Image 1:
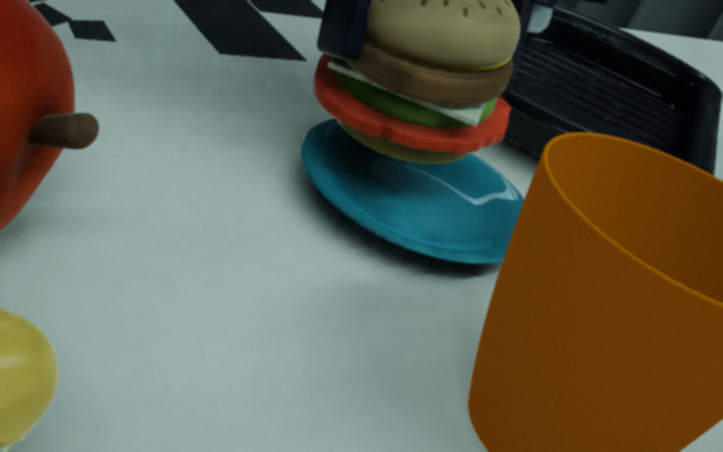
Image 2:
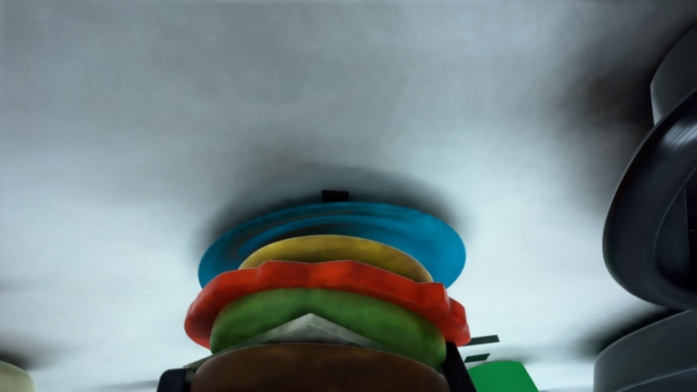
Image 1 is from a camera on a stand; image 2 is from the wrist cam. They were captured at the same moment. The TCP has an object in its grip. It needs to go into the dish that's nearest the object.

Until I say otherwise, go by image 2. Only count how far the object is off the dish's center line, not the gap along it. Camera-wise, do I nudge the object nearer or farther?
farther

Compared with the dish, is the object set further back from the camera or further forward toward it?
Further forward

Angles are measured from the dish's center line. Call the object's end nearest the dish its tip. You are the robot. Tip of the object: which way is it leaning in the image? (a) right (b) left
a

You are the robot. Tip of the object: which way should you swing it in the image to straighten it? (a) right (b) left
b
